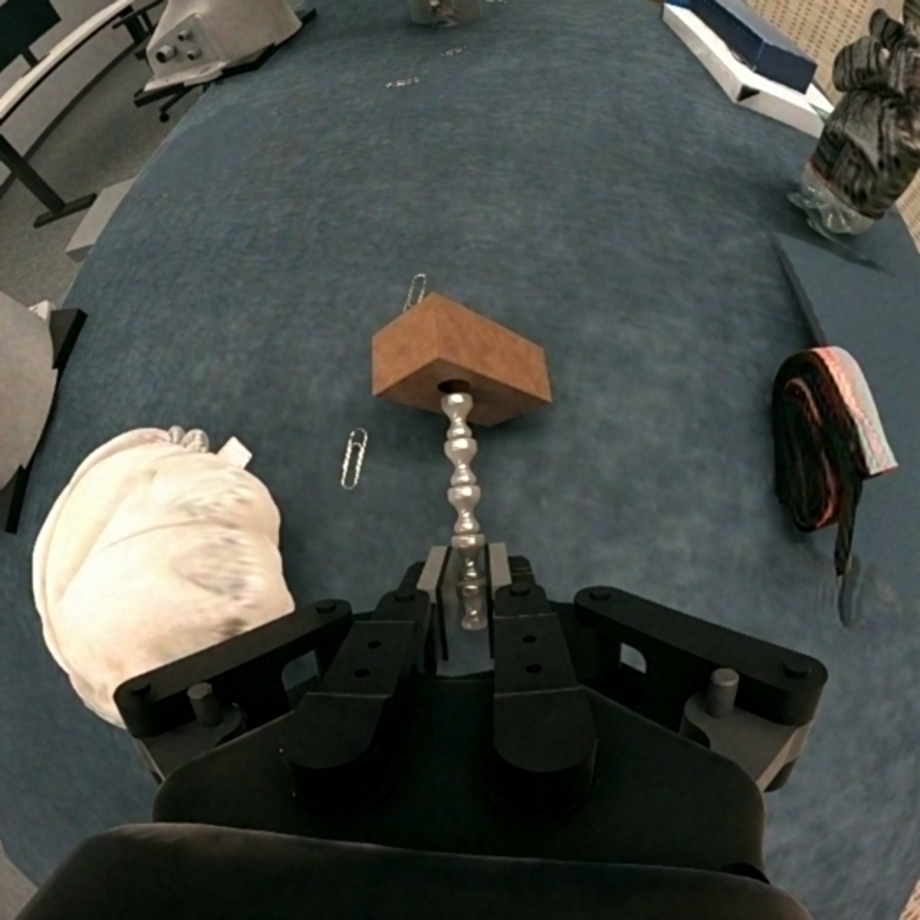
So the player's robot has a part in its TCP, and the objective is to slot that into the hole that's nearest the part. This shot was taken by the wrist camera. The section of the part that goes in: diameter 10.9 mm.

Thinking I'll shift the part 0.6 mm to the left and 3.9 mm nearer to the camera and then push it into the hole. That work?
Not yet. Swing the part's back end 5° nearer to the camera, pivoting on its leading end. Then make that move, and slide it straight in.
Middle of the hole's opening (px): (453, 386)
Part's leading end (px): (456, 396)
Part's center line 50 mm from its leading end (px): (467, 540)
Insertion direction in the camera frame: [-0.08, -0.96, 0.27]
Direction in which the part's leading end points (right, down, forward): [-0.08, -0.98, 0.18]
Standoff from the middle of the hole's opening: 2.3 mm
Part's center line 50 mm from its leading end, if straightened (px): (468, 539)
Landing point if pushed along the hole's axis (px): (455, 390)
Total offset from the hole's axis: 4.0 mm
